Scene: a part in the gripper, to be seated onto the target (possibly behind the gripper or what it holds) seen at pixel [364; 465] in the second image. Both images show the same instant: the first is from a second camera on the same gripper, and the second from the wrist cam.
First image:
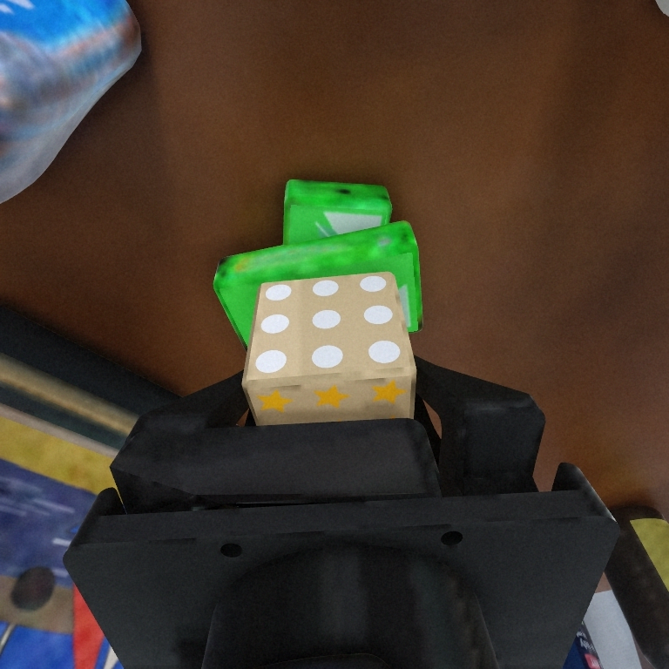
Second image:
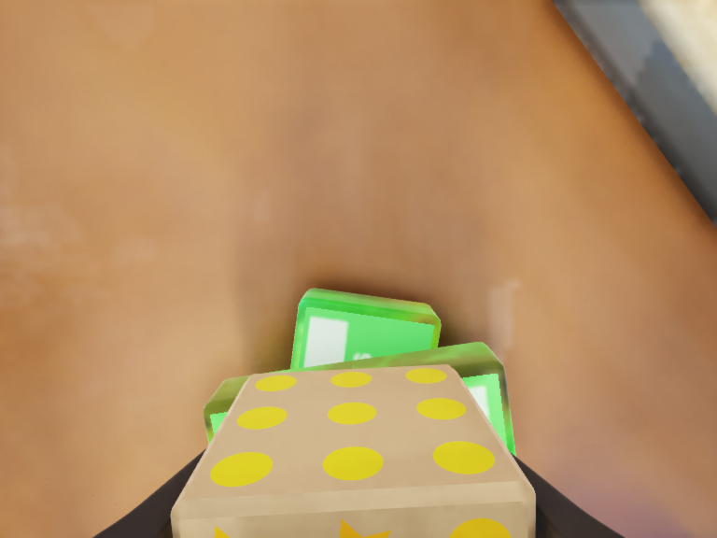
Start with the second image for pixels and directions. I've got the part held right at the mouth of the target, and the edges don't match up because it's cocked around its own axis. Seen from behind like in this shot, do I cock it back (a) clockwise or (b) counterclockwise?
b
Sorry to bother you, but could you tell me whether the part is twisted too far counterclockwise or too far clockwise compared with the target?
Clockwise
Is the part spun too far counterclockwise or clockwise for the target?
Clockwise
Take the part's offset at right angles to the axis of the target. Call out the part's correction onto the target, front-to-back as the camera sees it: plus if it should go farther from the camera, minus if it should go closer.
+3.5 mm
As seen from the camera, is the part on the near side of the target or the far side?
near
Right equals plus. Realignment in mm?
2.5 mm
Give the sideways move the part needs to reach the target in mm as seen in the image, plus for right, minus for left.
+2.5 mm
